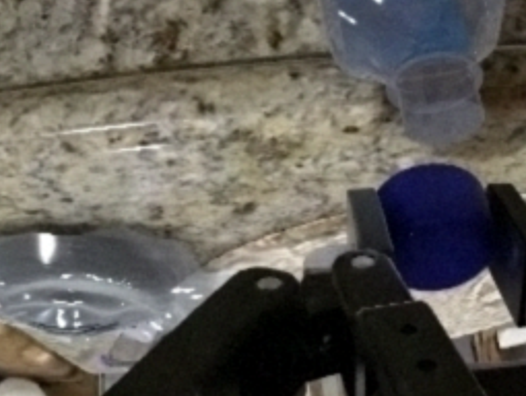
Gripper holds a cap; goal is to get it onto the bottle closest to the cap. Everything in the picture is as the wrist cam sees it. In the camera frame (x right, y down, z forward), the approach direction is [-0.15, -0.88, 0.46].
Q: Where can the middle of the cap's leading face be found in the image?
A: x=427, y=206
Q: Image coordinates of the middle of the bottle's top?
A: x=444, y=123
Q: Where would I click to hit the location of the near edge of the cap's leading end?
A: x=416, y=164
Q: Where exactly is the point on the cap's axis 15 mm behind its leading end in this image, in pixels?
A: x=436, y=248
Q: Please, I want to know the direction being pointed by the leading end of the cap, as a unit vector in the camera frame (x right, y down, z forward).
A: [-0.08, -0.66, 0.75]
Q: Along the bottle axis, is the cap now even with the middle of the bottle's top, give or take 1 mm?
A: no
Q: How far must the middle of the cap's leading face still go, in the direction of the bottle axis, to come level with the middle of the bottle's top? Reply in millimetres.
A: 32.7 mm
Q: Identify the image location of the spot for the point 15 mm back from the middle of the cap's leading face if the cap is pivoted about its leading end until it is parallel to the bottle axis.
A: x=438, y=259
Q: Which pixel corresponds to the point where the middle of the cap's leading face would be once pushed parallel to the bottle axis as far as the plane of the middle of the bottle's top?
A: x=405, y=103
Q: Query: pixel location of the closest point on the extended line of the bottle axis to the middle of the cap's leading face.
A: x=467, y=220
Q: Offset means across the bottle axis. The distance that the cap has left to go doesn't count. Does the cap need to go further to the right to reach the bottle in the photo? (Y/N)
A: Y
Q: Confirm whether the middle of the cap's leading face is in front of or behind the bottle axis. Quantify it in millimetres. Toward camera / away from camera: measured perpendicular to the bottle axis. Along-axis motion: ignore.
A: in front, 16.0 mm
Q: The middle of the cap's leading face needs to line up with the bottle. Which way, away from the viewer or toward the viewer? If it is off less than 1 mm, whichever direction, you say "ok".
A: away
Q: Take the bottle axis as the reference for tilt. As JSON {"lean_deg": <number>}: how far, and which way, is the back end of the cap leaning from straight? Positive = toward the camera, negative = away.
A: {"lean_deg": 21}
